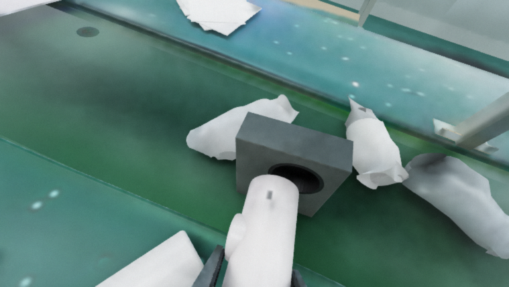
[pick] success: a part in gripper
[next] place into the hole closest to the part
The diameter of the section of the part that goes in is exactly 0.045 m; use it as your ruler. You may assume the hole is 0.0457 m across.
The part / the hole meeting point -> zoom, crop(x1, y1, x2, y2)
crop(210, 57, 440, 287)
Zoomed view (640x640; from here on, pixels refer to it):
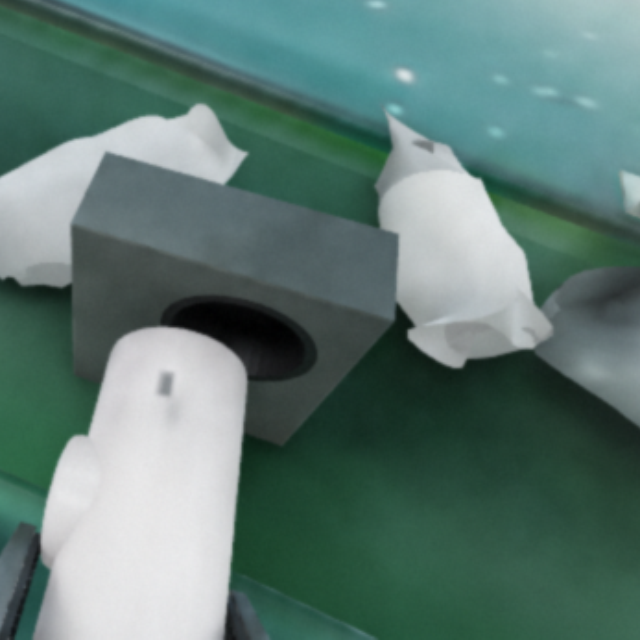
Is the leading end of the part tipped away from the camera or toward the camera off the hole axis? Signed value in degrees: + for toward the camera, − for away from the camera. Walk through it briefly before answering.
Leading end at (178, 362)
50 mm back along its center line: (150, 519)
If it were straight, that would be at (133, 518)
The difference has a component of 3.0 px toward the camera
At about 0.83 px/mm, that's 3.0 / 0.83 = 3.6 mm
Its back end leans asin(3.6 / 50) = 4° that way, so its leading end points away from the camera
Final answer: -4
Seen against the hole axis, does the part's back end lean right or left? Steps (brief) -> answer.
Leading end at (178, 362)
50 mm back along its center line: (150, 519)
If it were straight, that would be at (133, 518)
The difference has a component of 17.3 px right
At about 3.65 px/mm, that's 17.3 / 3.65 = 4.7 mm
Its back end leans asin(4.7 / 50) = 5° that way, so its leading end points left
Final answer: right
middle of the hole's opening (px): (235, 341)
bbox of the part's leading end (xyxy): [115, 323, 245, 395]
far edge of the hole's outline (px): (225, 370)
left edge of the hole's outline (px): (170, 323)
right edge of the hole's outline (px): (303, 361)
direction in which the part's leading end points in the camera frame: [0.22, -0.73, 0.65]
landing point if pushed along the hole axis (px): (189, 326)
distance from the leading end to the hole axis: 16.4 mm
